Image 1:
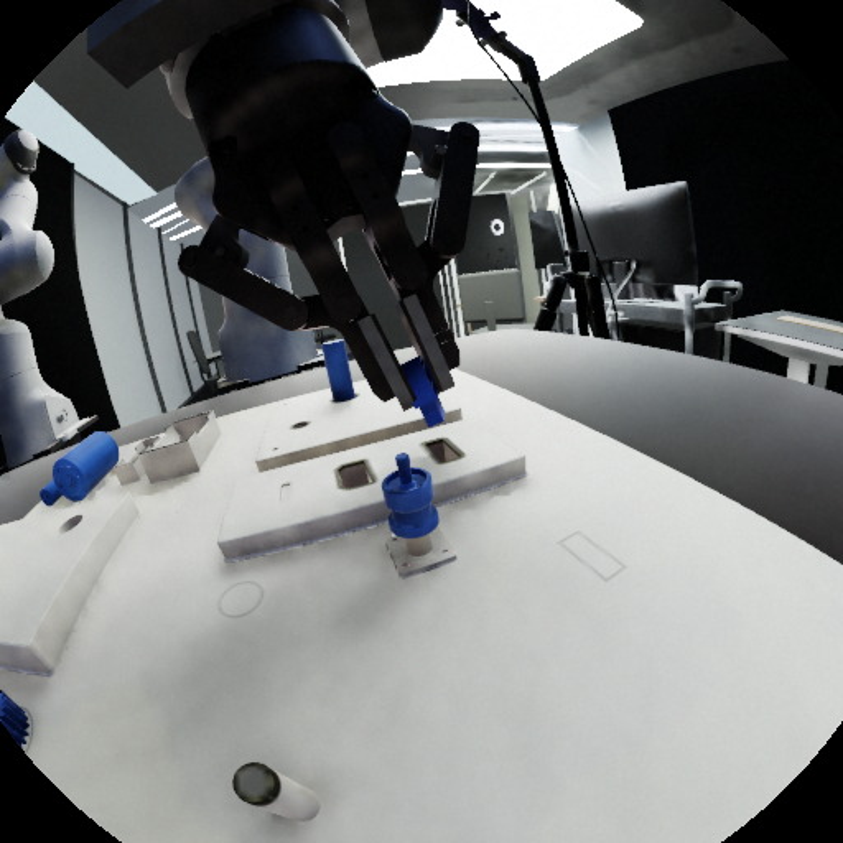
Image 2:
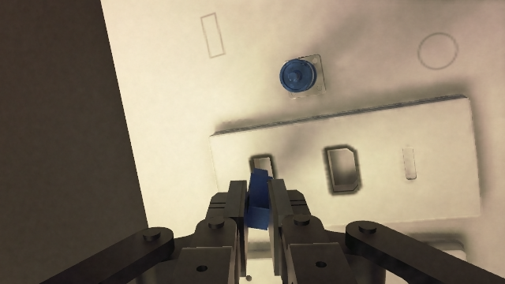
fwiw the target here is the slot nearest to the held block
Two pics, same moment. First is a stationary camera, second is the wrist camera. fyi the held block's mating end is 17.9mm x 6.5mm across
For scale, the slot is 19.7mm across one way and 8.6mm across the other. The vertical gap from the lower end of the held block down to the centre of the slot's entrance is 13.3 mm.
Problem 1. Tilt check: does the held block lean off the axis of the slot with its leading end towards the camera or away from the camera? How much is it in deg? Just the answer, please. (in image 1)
towards, 9°
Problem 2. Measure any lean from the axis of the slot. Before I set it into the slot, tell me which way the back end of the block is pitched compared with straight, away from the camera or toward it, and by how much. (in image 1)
Away from the camera by 9°
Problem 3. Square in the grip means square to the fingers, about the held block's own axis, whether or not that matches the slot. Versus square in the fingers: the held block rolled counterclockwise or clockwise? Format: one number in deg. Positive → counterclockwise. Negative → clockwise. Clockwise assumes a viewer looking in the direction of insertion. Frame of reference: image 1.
-11
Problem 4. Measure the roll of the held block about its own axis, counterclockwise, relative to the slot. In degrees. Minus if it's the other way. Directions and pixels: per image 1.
-20
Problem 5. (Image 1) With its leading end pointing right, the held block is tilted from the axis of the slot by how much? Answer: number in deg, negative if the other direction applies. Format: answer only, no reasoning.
17
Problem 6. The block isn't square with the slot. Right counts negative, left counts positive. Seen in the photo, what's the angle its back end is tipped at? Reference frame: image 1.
17°
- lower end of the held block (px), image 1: (437, 419)
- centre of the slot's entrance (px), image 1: (441, 449)
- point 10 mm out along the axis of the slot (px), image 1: (438, 427)
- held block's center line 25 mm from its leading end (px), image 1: (410, 362)
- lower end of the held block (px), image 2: (257, 186)
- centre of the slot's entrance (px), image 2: (264, 178)
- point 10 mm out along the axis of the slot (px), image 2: (259, 183)
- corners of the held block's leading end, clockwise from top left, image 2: (253, 167), (268, 169), (261, 204), (247, 202)
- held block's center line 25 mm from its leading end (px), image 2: (258, 216)
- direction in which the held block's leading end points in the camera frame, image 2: [0.00, -0.35, 0.94]
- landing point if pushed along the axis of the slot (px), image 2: (264, 179)
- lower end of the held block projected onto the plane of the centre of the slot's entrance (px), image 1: (441, 449)
